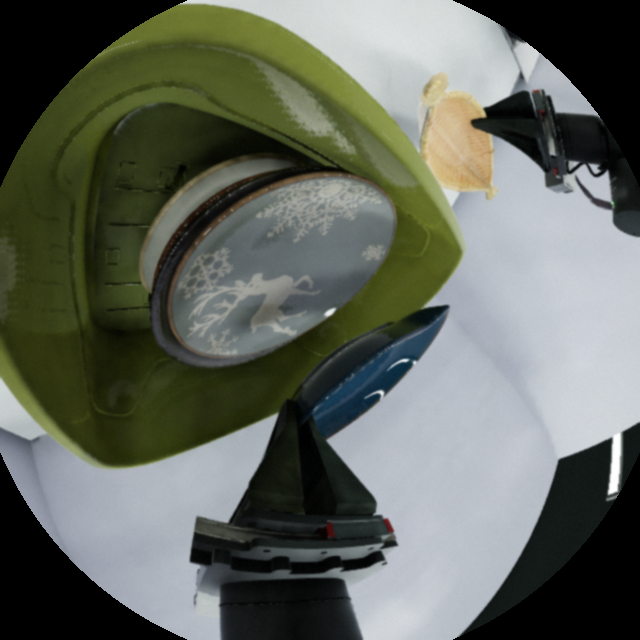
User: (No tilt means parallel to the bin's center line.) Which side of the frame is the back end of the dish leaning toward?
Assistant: Right
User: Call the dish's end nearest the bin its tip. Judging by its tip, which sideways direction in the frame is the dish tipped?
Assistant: Left
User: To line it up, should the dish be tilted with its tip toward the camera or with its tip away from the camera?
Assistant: Tilt it 8° with its tip toward the camera.
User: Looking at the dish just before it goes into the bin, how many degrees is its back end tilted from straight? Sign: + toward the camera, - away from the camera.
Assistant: +8°
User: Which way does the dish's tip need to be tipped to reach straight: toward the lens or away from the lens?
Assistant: Toward the lens, by 8°.
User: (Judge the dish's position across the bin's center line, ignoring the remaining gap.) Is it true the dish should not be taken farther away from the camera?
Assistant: Yes
